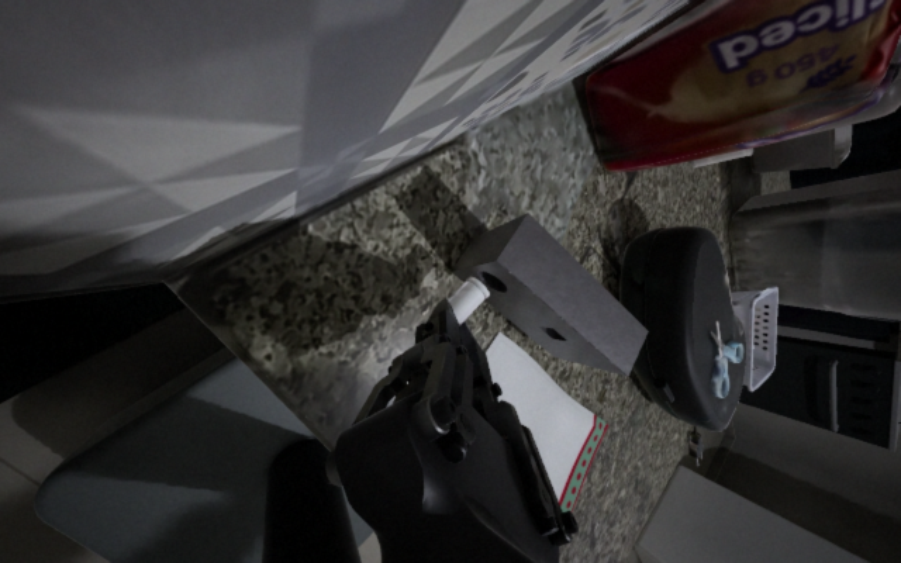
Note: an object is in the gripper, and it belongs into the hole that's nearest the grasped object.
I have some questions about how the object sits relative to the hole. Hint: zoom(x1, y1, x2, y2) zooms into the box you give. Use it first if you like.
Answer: zoom(400, 240, 550, 390)
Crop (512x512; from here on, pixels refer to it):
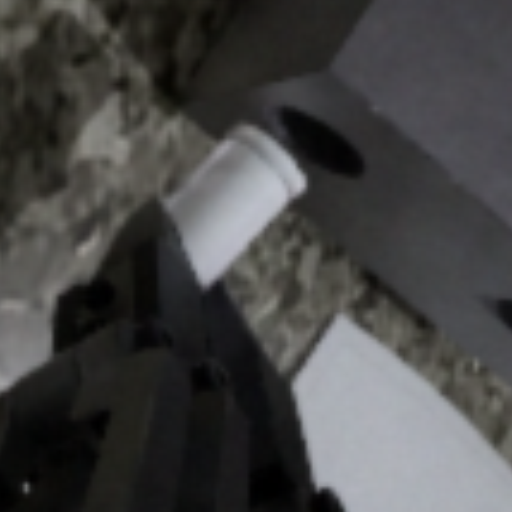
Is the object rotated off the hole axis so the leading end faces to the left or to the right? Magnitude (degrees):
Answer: right, 10 deg
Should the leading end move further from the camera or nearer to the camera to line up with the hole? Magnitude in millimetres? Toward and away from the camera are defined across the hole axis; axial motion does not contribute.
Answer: Hard to tell from this view: probably between 8.0 mm nearer and 4.0 mm further. I'd look again from closer, or from another side.
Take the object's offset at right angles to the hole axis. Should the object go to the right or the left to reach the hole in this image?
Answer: The right
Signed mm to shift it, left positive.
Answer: -5.6 mm
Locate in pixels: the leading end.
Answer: (271, 154)
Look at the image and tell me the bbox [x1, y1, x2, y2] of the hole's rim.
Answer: [264, 104, 365, 176]
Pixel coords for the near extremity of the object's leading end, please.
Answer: (277, 143)
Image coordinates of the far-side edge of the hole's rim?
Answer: (303, 157)
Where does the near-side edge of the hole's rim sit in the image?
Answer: (326, 124)
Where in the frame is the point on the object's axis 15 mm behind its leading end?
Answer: (219, 209)
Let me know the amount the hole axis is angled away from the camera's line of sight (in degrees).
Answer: 70 deg
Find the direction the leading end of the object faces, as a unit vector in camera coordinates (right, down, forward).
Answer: [0.69, -0.70, 0.20]
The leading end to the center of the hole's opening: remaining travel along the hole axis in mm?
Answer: 6.6 mm
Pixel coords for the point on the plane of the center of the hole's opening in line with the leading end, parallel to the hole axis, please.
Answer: (288, 127)
